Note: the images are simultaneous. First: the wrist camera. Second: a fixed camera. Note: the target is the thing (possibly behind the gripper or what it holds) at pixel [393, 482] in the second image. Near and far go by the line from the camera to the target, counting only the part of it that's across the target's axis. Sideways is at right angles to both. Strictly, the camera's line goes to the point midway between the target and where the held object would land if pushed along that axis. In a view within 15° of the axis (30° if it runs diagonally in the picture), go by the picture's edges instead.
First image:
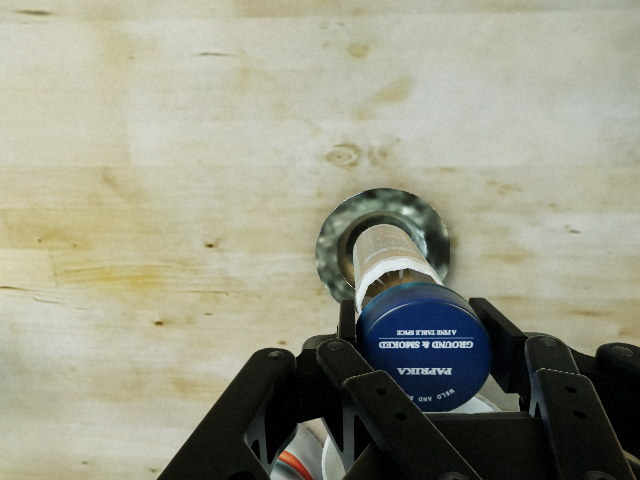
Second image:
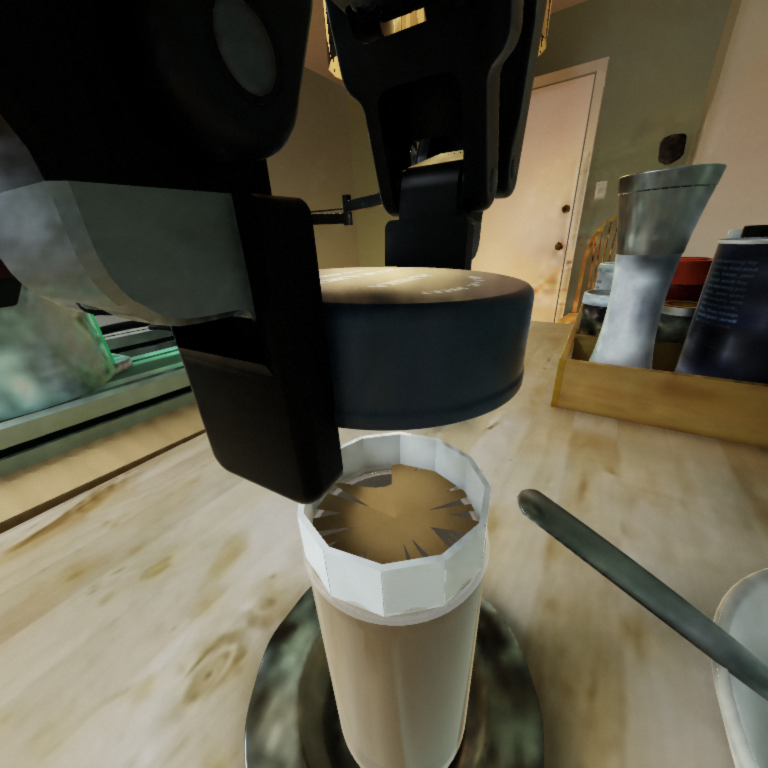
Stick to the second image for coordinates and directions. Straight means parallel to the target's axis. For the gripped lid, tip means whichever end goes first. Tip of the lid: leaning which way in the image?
Left
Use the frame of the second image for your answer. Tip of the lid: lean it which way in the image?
Right
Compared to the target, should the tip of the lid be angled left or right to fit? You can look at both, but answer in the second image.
Right.
